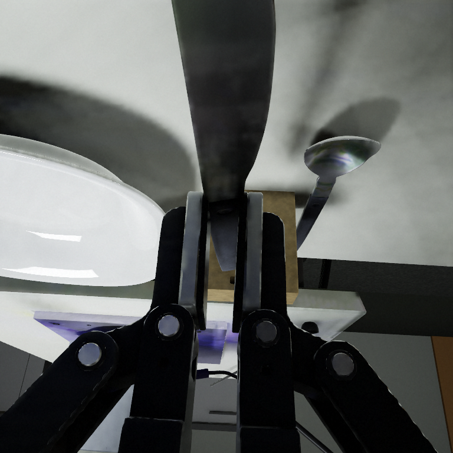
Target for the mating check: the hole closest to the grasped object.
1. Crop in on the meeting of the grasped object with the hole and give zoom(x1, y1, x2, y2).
zoom(190, 220, 290, 320)
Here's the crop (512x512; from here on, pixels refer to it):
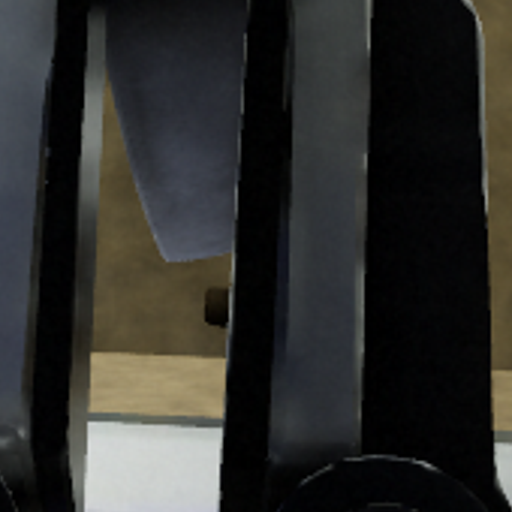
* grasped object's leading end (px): (201, 244)
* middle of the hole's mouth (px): (251, 309)
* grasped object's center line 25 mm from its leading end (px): (197, 199)
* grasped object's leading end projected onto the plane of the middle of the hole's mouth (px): (196, 322)
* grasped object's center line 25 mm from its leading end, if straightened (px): (205, 156)

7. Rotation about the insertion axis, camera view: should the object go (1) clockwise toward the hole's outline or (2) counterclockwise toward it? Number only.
1

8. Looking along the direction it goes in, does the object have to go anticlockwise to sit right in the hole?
No

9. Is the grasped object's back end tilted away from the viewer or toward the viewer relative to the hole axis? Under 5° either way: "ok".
toward

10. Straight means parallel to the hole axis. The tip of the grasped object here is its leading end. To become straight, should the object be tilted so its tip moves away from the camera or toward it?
It should be tilted so its tip moves toward the camera.

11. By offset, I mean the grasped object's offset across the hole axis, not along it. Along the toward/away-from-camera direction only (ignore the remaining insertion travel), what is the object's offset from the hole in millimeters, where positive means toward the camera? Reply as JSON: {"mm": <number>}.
{"mm": 2.3}

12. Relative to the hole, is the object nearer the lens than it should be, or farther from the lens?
Nearer

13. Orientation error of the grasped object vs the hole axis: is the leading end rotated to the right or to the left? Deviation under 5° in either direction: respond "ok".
ok

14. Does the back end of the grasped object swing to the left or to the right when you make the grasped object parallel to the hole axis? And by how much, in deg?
right, 1°
